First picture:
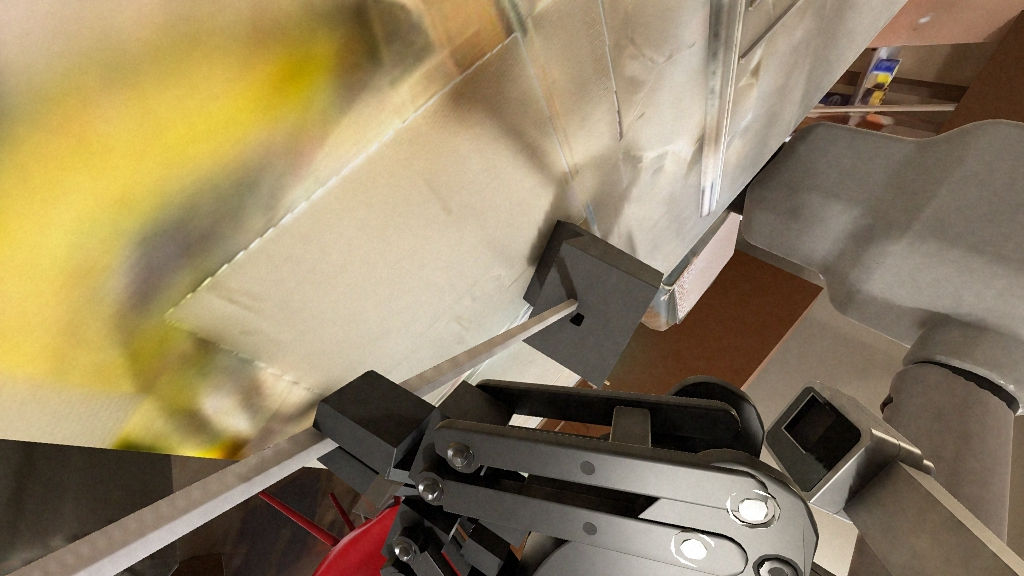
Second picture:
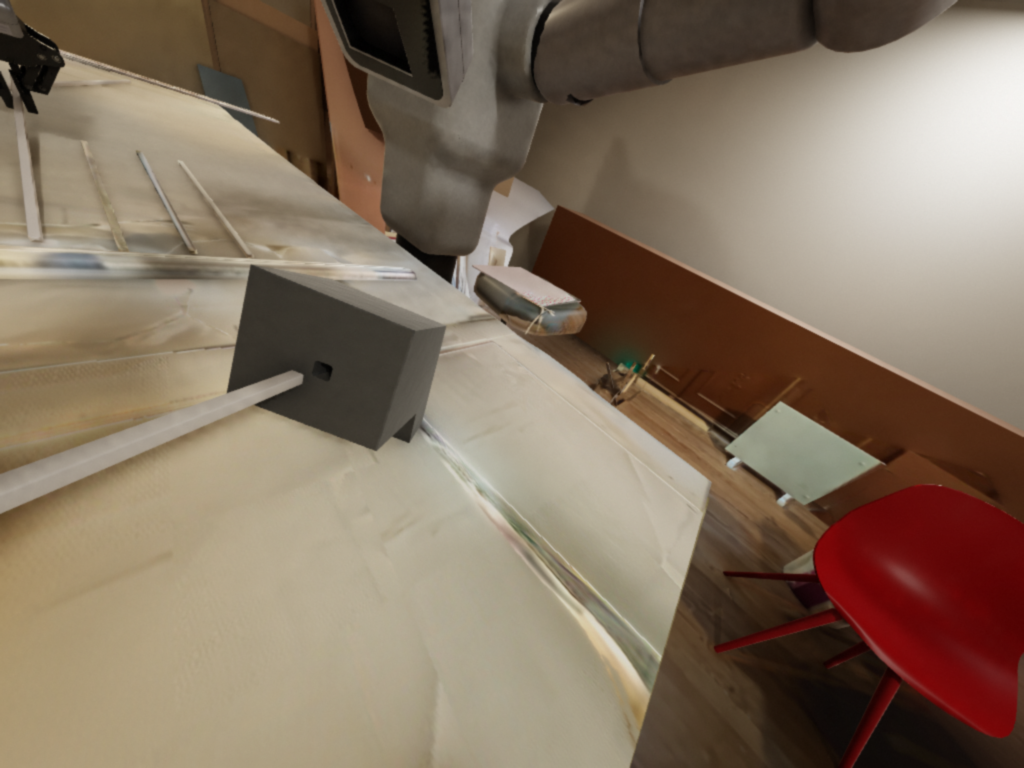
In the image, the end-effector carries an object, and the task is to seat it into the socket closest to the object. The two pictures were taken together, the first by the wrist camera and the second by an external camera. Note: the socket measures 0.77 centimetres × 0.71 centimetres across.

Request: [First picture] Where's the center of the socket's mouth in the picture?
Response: (576, 318)
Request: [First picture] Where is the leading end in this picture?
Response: (572, 304)
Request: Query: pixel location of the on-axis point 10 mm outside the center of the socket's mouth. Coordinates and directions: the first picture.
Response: (572, 323)
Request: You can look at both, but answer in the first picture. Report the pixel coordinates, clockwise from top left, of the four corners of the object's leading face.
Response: (571, 298), (578, 302), (574, 310), (567, 306)
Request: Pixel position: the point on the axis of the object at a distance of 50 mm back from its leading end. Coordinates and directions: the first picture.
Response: (533, 325)
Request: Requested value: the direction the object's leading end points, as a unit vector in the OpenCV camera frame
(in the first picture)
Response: [0.49, -0.15, 0.86]
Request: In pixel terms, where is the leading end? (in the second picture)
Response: (296, 377)
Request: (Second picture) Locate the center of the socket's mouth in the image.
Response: (322, 371)
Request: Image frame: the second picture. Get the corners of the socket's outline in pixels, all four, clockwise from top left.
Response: (315, 359), (333, 366), (329, 382), (311, 375)
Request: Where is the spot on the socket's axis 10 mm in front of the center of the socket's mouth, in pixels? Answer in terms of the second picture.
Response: (305, 375)
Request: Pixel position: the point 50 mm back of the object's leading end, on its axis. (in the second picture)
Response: (150, 434)
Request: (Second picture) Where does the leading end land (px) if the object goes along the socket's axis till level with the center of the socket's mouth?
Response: (301, 375)
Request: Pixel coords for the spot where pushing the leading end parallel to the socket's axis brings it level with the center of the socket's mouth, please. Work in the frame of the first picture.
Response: (574, 303)
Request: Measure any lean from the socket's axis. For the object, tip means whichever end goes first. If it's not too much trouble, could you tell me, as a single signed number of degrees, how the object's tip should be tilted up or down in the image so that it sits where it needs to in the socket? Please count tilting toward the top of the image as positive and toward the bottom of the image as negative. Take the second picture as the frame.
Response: -4°
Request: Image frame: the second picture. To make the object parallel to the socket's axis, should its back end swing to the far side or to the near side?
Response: Near side
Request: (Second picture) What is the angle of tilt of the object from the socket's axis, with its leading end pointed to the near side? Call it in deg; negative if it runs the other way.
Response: 3
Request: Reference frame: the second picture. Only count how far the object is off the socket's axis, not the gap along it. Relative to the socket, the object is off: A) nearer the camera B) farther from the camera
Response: B
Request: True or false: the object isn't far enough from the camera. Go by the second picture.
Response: False
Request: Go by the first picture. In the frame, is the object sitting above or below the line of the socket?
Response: Above
